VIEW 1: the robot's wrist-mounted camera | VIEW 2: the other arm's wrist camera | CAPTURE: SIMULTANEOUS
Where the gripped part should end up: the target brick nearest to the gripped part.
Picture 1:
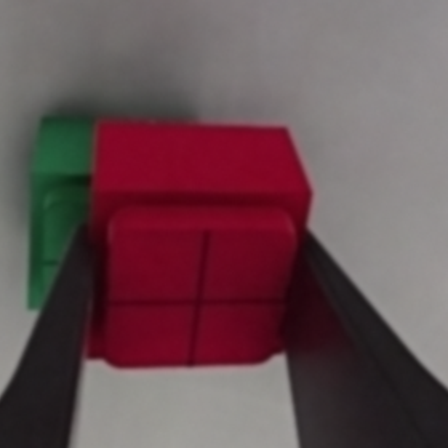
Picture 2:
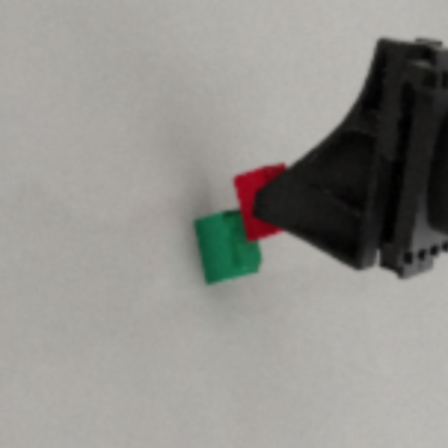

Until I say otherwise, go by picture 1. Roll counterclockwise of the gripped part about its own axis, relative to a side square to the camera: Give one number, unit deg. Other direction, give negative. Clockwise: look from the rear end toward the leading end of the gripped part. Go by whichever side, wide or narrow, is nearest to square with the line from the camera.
-11

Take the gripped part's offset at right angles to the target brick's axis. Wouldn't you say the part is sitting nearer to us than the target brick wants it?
Yes
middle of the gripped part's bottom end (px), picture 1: (185, 202)
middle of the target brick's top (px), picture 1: (117, 263)
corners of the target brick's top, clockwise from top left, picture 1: (43, 201), (199, 204), (182, 318), (38, 320)
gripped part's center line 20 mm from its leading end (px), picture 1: (195, 283)
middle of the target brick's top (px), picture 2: (248, 240)
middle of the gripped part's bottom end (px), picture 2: (252, 207)
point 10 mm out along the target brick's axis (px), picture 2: (263, 235)
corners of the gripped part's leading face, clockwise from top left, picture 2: (232, 177), (256, 173), (271, 236), (247, 242)
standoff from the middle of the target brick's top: 1.5 mm
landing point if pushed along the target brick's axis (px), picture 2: (250, 208)
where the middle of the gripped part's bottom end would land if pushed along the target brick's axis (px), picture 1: (185, 197)

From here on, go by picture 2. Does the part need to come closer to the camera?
Yes.

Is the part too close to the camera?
No.
